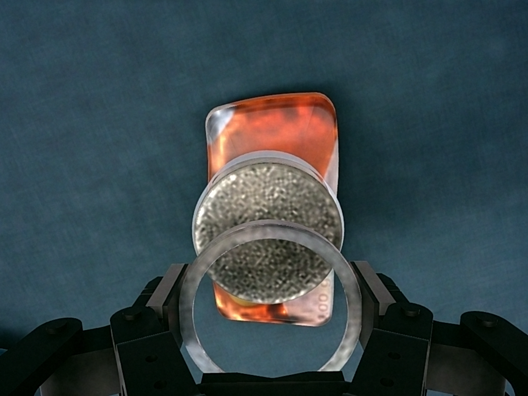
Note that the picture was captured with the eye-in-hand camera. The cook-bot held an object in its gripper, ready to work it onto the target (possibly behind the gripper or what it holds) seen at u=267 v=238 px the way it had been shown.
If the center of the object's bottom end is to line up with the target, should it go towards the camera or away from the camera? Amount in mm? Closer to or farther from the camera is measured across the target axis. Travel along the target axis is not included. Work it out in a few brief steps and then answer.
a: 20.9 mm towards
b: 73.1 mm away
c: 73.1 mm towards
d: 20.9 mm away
Leading end at (270, 305), target at (267, 238)
Gap along the axis ≈ 12.4 mm
Pushed straight on, it lands at (269, 289)
Its miss has a component of 51.2 px away from the camera
Scale that way ≈ 2.45 px/mm
Offset = 51.2 / 2.45 = 20.9 mm
=> a
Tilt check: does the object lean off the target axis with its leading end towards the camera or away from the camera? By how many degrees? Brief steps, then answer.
If it were straight, the object would be seen about 29° from end-on
It's seen about 22° from end-on
Its rear end leans 29 - 22 = 7° towards the camera, so its leading end points away from the camera
=> away, 7 deg
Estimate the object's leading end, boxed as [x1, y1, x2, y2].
[182, 219, 357, 387]
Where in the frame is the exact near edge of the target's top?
(266, 164)
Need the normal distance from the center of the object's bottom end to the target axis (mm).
20.9 mm
